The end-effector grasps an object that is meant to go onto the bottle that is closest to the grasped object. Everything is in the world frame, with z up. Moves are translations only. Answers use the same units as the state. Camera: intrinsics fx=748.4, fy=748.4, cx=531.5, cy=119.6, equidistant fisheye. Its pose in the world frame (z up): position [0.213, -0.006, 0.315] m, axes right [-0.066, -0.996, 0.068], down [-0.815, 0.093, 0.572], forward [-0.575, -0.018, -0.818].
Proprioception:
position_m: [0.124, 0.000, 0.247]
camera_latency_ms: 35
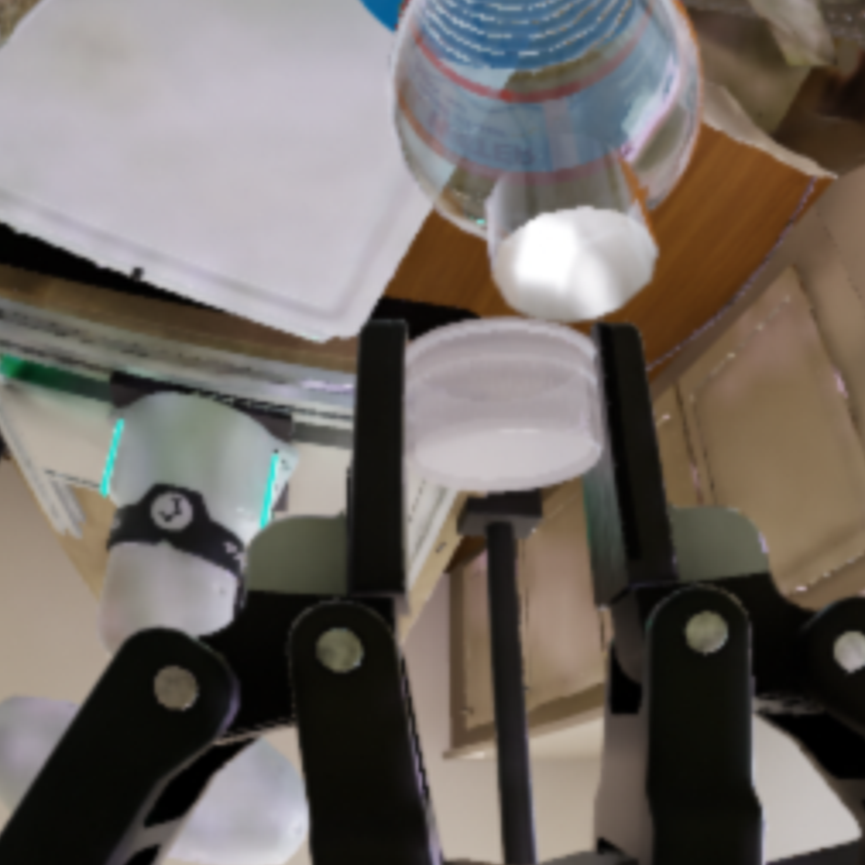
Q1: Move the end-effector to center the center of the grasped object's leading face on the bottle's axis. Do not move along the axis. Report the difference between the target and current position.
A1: [0.007, -0.012, 0.000]
